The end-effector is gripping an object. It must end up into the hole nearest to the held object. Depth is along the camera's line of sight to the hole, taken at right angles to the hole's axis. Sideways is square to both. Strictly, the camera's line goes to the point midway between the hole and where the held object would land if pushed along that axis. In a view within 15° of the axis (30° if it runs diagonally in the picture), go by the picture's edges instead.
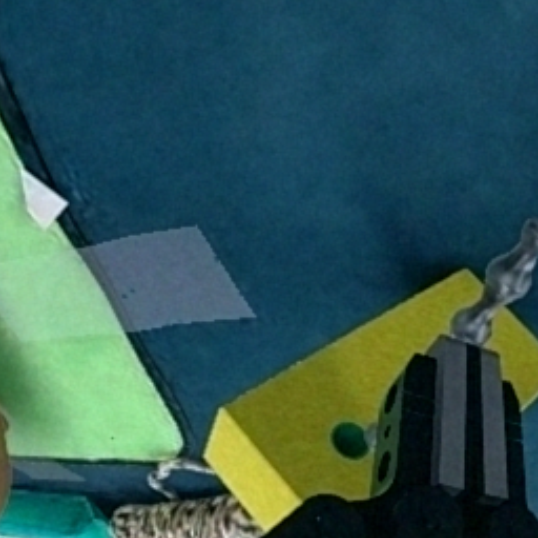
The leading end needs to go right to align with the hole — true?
no
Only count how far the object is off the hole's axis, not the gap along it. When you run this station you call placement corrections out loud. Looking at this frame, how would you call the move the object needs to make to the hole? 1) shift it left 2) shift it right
1
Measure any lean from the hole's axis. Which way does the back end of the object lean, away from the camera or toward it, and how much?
Away from the camera, 2 degrees.
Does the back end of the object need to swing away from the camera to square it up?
No
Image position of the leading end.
(379, 440)
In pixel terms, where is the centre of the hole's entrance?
(350, 440)
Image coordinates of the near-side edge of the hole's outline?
(341, 452)
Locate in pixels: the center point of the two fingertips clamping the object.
(450, 388)
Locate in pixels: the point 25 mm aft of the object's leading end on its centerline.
(416, 392)
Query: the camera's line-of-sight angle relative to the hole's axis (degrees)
35
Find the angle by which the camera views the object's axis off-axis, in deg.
38
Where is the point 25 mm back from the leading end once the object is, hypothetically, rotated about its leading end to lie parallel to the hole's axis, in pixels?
(416, 394)
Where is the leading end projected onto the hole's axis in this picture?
(358, 429)
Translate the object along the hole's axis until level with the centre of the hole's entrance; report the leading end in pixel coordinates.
(370, 450)
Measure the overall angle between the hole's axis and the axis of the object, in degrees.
2
